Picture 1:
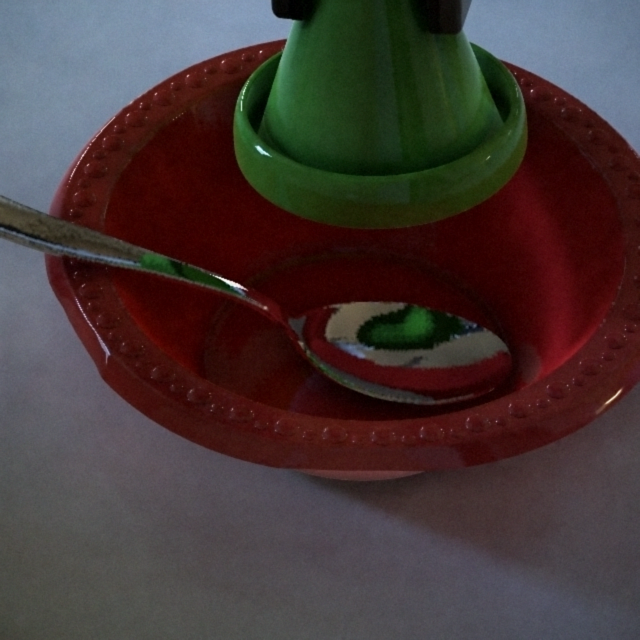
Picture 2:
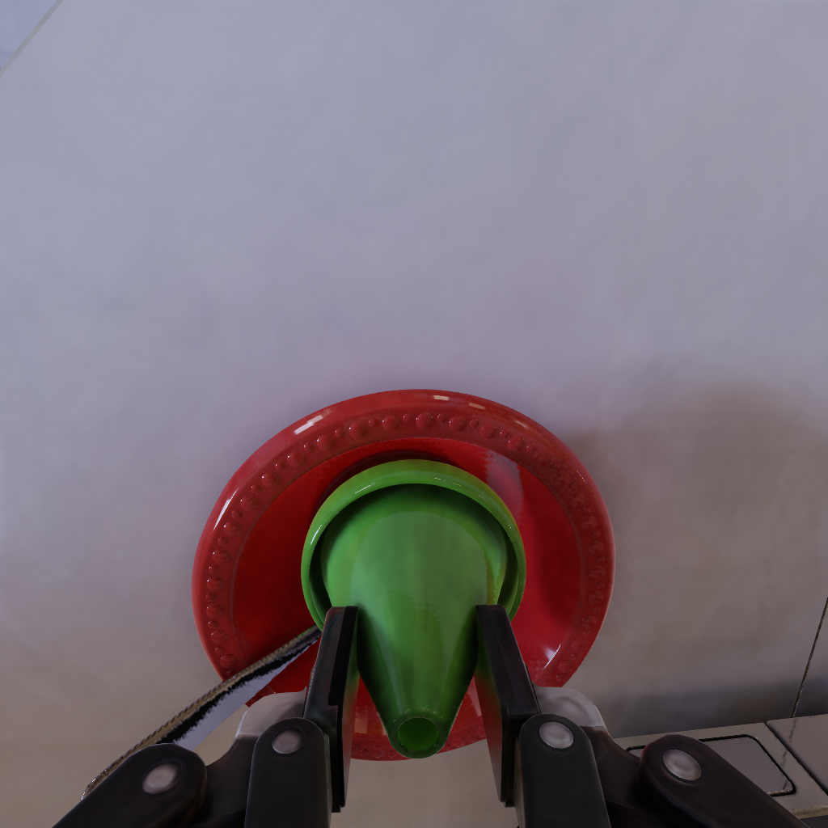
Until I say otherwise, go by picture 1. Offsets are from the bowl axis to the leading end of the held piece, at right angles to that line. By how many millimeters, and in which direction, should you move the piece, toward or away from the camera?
22.0 mm toward the camera
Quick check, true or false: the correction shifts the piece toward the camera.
True
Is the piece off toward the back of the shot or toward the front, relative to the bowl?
Toward the back
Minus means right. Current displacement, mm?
-2.7 mm
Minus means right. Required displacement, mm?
2.7 mm
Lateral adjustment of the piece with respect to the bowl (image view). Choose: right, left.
Left
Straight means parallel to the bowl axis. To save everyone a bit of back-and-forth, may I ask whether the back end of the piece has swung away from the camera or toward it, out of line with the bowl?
Away
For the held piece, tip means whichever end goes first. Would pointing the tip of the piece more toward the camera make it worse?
Yes
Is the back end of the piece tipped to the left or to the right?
left
